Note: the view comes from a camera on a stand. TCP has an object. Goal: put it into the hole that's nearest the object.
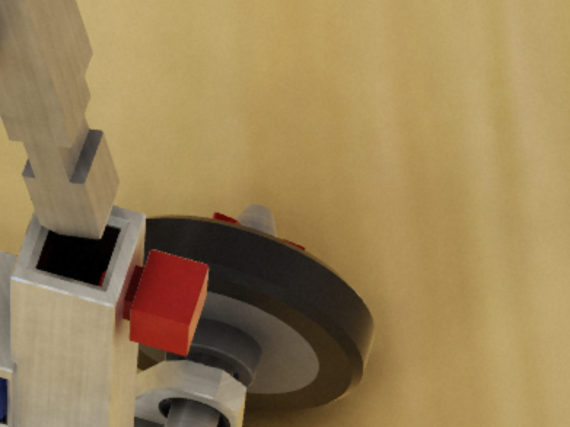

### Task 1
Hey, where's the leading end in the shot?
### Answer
(85, 219)
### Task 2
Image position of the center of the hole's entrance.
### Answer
(78, 245)
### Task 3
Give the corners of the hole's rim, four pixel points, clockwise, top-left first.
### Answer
(53, 203), (125, 223), (103, 287), (31, 267)
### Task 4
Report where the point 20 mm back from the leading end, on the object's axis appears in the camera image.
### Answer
(54, 130)
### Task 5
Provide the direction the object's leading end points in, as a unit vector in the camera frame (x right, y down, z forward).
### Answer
[0.17, 0.62, 0.77]
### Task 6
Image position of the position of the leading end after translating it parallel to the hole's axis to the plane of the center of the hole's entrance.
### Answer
(85, 228)
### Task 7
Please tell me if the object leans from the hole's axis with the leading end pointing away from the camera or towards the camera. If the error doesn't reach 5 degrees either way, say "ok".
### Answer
Towards
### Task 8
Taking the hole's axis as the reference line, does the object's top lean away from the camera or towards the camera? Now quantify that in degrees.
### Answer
9.4 degrees away
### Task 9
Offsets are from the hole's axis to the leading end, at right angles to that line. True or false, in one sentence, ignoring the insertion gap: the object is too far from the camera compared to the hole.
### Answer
True, it is too far from the camera.
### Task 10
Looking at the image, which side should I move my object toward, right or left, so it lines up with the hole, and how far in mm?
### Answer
Left, 1 mm
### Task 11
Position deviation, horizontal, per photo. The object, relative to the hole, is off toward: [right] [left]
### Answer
Right
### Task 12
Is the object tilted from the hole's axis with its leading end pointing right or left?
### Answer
Right
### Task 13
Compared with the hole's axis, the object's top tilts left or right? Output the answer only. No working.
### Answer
Left
